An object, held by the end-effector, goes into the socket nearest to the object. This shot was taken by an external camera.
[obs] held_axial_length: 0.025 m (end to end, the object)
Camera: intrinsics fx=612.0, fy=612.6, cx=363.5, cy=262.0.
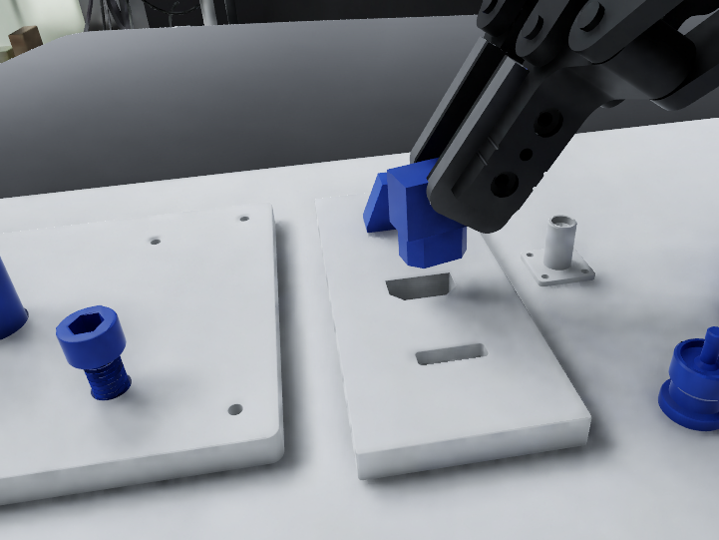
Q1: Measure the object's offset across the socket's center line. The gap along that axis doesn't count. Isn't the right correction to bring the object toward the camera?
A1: Yes

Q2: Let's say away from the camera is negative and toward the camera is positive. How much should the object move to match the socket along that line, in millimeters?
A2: +1.1 mm

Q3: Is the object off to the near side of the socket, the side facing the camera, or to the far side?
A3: far

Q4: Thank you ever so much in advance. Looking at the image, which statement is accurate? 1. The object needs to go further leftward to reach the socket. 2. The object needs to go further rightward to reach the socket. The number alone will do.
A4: 1
